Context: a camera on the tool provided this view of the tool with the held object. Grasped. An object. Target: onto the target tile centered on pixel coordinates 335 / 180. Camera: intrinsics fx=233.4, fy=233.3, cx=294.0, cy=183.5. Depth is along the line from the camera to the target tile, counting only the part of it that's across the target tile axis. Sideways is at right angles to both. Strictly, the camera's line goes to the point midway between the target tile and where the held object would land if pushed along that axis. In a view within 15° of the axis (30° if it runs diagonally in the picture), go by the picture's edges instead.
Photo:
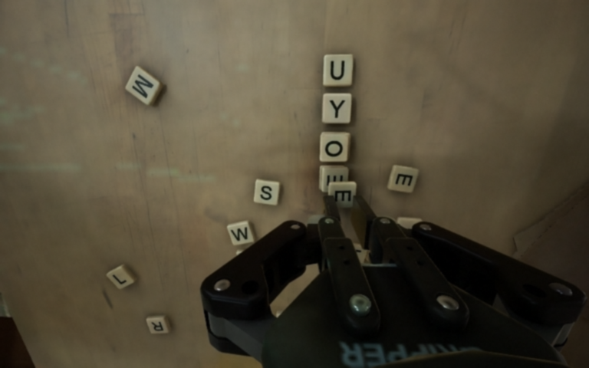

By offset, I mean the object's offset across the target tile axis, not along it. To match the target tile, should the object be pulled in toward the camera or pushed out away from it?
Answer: Pulled in
